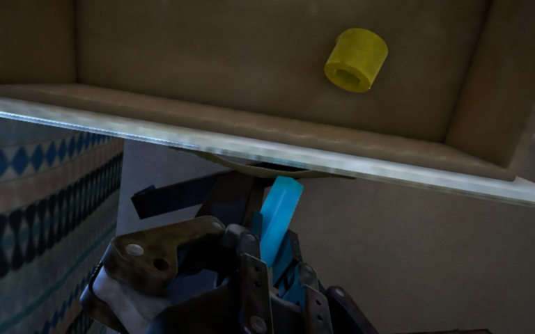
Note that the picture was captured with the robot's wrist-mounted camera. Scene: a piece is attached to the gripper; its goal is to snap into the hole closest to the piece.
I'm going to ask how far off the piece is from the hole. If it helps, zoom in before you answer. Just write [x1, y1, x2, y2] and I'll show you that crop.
[180, 0, 490, 310]
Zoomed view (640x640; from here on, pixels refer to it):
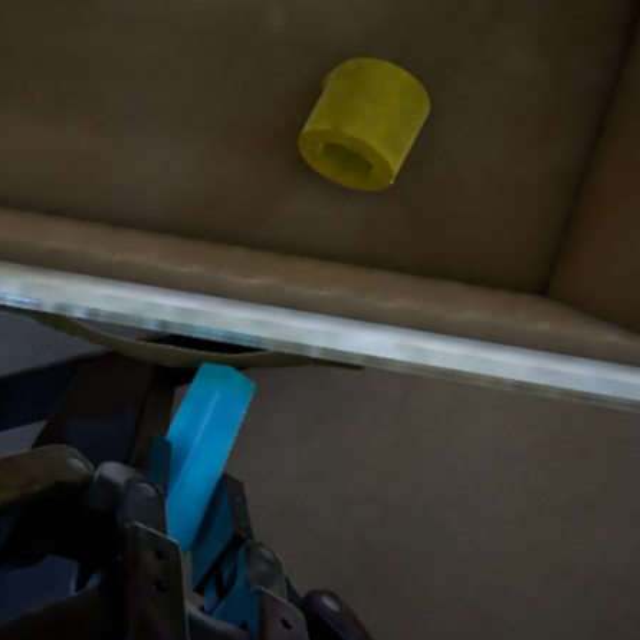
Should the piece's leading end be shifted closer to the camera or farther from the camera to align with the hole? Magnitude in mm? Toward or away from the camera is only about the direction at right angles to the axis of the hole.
farther, 2.5 mm
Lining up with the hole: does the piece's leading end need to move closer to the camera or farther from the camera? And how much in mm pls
farther, 2.5 mm
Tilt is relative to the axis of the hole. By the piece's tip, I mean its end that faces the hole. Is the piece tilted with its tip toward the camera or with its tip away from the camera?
It's tilted 21.2° with its tip away from the camera.
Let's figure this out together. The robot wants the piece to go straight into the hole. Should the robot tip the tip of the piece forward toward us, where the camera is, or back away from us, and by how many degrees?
Forward toward us, 21.2 degrees.
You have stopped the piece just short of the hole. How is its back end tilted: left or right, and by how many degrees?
Right, 4.3°
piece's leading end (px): (228, 377)
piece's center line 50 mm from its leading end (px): (171, 509)
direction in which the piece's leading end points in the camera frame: [0.39, -0.80, 0.46]
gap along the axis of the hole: 91.3 mm
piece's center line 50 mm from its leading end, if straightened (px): (159, 506)
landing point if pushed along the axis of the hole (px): (345, 158)
